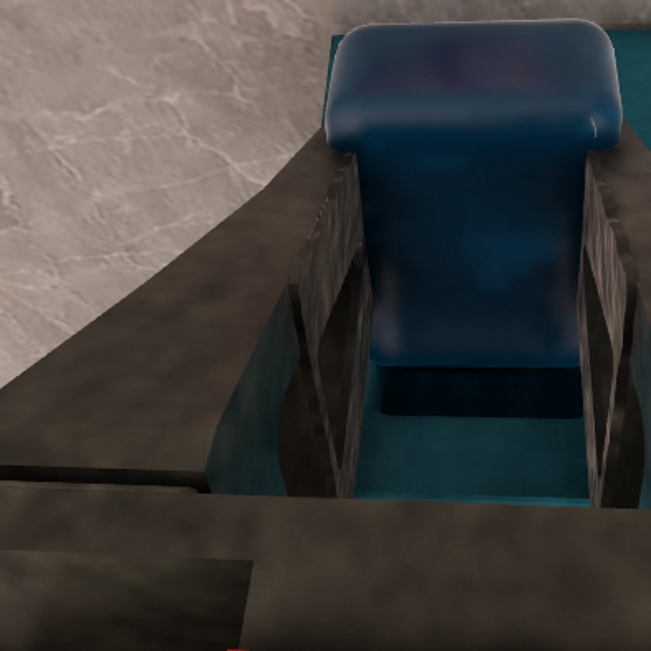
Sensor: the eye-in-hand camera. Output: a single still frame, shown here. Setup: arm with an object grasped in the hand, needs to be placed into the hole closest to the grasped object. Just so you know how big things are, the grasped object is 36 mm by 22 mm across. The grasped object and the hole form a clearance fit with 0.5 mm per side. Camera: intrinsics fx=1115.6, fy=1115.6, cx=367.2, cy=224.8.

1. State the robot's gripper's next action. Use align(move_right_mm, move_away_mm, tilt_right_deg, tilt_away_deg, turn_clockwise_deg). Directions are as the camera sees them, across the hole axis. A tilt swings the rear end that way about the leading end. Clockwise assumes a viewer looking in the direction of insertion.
align(0.5, -1.6, 0, -11, 0)

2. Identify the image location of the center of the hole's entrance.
(481, 349)

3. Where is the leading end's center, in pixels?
(477, 324)

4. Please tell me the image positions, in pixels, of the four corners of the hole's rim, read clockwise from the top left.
(368, 286), (598, 287), (606, 419), (357, 414)

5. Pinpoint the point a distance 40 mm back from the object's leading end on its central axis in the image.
(472, 118)

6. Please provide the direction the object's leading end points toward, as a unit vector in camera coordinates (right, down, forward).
[0.08, 0.72, 0.69]

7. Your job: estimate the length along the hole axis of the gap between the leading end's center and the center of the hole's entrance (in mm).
5 mm

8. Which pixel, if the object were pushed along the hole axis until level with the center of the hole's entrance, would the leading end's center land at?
(477, 340)

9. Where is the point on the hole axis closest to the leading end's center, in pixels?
(480, 333)
